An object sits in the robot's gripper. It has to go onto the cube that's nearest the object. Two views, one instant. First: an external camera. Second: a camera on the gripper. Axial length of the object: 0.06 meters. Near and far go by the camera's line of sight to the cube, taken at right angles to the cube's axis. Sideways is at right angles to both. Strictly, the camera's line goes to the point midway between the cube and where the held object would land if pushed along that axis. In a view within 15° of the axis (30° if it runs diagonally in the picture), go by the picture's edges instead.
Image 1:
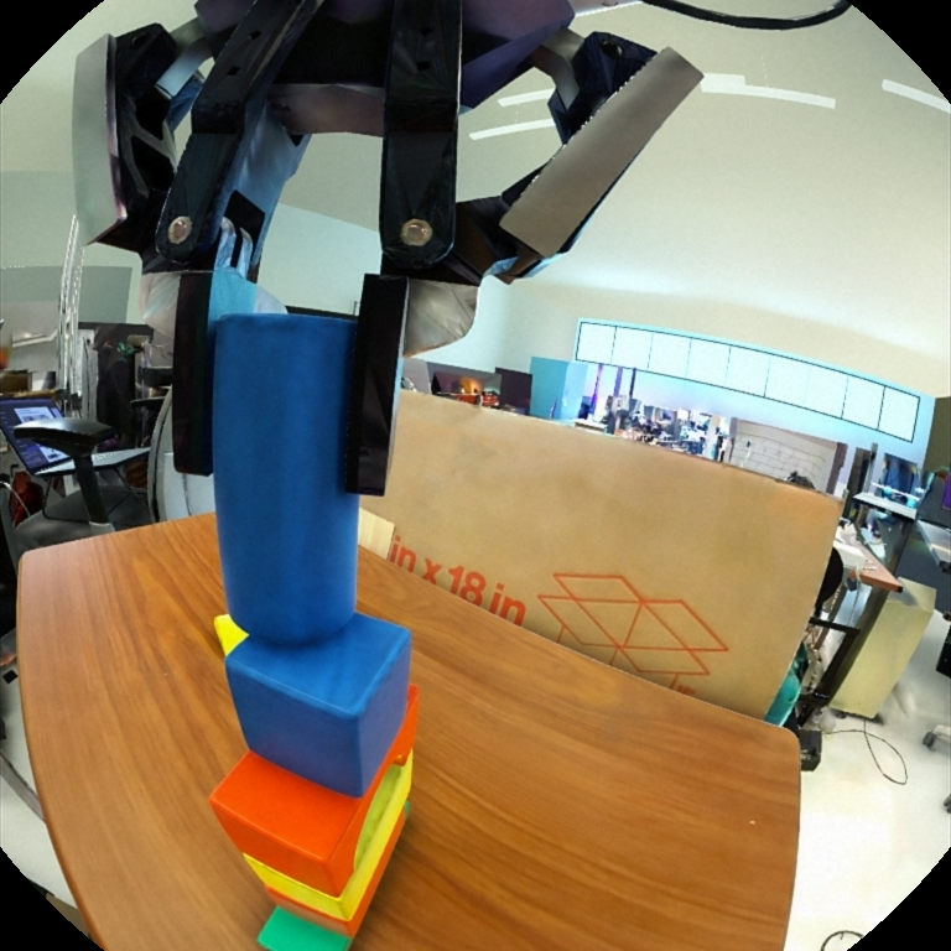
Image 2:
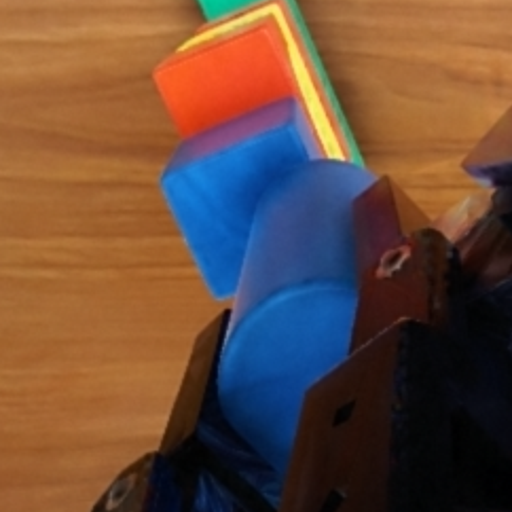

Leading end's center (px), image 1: (291, 603)
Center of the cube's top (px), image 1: (320, 643)
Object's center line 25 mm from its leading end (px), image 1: (286, 499)
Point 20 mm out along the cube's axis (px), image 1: (316, 556)
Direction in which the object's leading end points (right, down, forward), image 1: [-0.14, 0.95, 0.28]
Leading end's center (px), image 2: (327, 229)
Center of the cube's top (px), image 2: (253, 215)
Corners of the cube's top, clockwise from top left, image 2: (153, 178), (292, 121), (350, 251), (215, 305)
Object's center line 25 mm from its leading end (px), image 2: (327, 279)
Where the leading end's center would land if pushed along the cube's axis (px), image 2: (327, 228)
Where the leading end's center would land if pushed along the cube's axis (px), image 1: (291, 605)

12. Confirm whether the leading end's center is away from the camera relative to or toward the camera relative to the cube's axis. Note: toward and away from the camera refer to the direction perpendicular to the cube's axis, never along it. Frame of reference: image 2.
Away

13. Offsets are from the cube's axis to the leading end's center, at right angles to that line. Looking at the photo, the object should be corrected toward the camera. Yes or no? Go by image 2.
Yes

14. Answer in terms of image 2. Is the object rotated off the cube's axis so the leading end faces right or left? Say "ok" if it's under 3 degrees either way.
ok
